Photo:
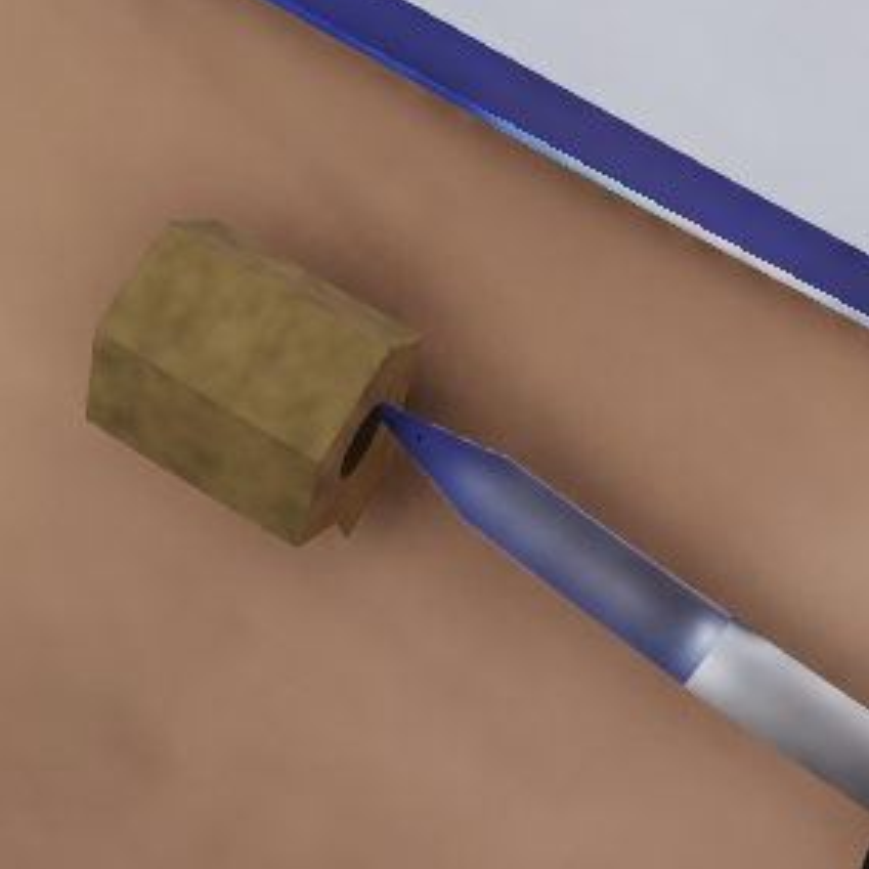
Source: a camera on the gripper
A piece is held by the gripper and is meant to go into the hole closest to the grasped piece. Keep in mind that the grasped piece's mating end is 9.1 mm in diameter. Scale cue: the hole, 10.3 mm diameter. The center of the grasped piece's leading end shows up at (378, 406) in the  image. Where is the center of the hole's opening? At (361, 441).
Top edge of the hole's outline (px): (382, 402)
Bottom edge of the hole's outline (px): (341, 480)
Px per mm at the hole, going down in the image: 8.4
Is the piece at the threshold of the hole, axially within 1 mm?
Yes
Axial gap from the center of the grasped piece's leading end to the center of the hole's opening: 0.4 mm
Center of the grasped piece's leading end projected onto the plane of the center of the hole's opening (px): (375, 404)
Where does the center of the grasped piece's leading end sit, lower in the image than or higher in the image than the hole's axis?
Higher
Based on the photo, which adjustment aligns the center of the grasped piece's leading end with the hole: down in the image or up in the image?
Down
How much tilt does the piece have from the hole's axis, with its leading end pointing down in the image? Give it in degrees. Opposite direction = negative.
-9
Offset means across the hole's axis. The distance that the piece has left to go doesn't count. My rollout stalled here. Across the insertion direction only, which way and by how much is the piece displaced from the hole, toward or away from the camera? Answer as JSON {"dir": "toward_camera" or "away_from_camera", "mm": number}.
{"dir": "toward_camera", "mm": 3.1}
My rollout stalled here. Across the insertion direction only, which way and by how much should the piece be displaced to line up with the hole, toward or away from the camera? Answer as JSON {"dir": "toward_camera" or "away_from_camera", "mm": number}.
{"dir": "away_from_camera", "mm": 3.1}
